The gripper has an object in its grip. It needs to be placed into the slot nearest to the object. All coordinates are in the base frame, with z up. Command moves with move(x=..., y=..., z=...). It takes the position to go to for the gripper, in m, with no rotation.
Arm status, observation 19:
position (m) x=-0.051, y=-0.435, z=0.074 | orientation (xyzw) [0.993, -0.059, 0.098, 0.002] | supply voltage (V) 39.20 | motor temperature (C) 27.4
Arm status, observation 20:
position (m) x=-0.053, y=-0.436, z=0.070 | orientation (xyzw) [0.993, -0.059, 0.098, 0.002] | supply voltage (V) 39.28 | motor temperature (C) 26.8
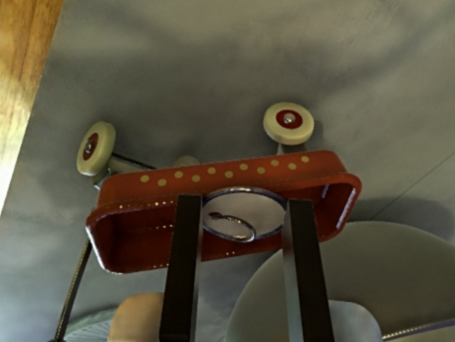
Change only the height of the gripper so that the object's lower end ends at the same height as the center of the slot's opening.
move(x=-0.053, y=-0.436, z=0.062)
